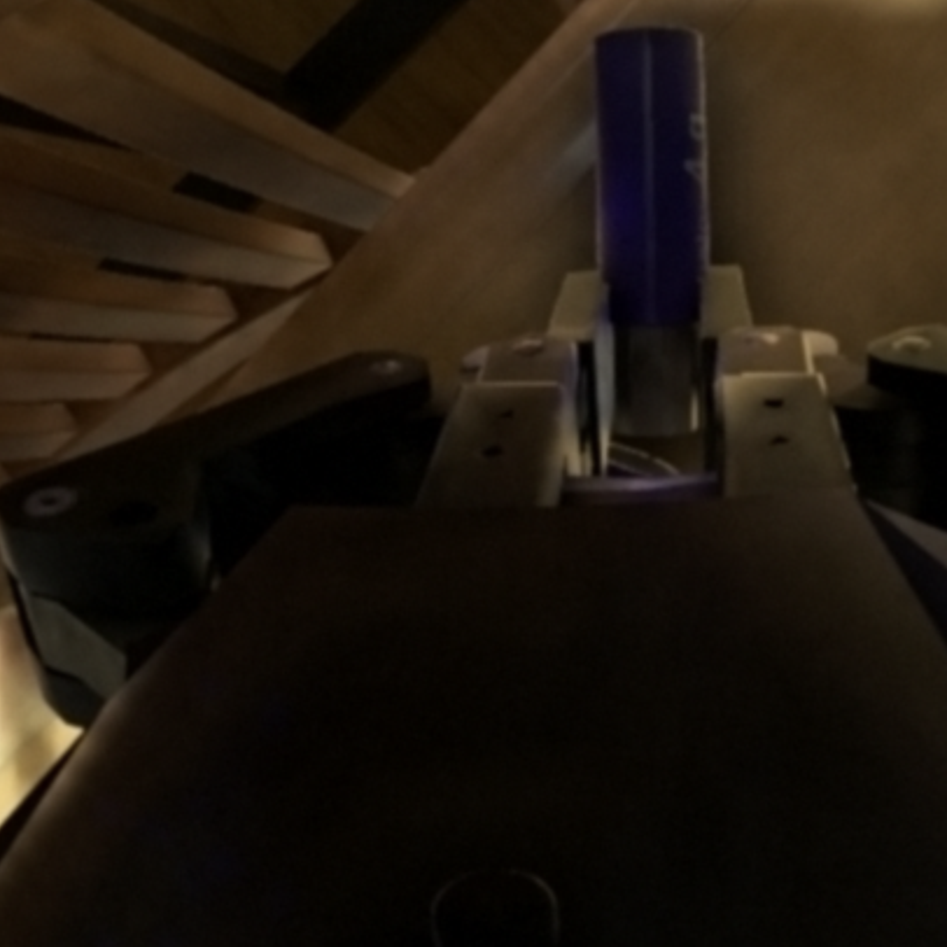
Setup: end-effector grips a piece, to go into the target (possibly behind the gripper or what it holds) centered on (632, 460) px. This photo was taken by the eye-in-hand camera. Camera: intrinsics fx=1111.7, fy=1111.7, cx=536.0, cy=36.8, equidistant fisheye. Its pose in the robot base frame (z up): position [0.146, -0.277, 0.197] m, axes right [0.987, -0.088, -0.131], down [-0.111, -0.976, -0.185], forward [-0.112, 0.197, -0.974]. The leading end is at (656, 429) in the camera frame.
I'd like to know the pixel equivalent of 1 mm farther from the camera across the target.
1.1
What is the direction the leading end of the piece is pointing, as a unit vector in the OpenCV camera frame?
[0.01, 0.98, -0.19]
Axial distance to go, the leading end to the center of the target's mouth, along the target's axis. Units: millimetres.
7.3 mm
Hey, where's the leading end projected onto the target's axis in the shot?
(647, 420)
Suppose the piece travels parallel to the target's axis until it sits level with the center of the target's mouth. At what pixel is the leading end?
(640, 470)
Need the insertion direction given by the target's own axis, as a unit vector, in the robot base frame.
[-0.43, -0.90, 0.00]
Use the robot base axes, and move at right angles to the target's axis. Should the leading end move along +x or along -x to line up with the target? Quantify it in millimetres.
-x, 1.5 mm
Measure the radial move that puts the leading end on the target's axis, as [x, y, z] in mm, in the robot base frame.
[-1.5, 0.7, -5.7]
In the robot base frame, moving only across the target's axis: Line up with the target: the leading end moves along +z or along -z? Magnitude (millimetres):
-z, 5.7 mm
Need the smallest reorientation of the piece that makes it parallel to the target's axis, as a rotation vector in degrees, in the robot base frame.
[0, 0, -21]
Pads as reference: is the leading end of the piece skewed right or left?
Left
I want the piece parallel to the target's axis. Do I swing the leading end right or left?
Left
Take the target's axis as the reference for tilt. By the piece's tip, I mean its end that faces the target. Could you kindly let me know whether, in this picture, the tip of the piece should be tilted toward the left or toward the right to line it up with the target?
The tip should be tilted toward the left.
